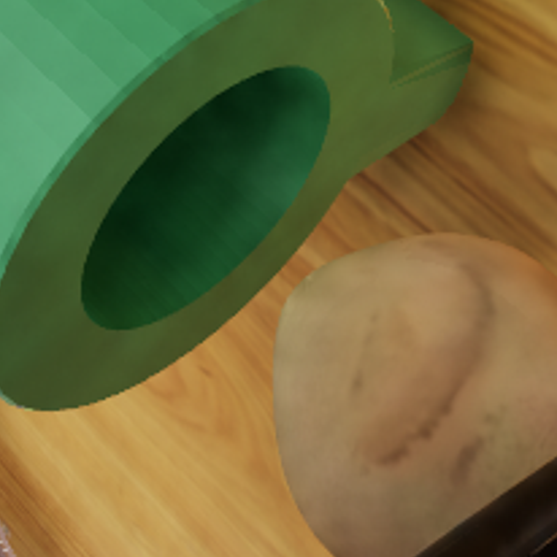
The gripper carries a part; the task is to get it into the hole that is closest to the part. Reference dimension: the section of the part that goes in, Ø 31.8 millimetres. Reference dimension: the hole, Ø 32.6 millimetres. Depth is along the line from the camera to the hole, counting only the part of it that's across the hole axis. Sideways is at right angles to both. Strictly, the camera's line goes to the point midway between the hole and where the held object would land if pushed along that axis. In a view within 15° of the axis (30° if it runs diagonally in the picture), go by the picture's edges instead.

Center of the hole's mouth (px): (214, 198)
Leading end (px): (293, 293)
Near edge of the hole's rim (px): (158, 144)
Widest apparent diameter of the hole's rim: 334 px
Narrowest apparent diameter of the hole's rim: 141 px
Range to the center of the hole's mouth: 14.1 cm
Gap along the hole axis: 13.0 mm
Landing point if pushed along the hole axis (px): (207, 211)
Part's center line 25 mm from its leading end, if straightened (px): (483, 474)
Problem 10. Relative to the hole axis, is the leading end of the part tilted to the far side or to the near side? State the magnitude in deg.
Near side, 8 degrees
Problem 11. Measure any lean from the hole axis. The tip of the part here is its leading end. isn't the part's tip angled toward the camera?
yes
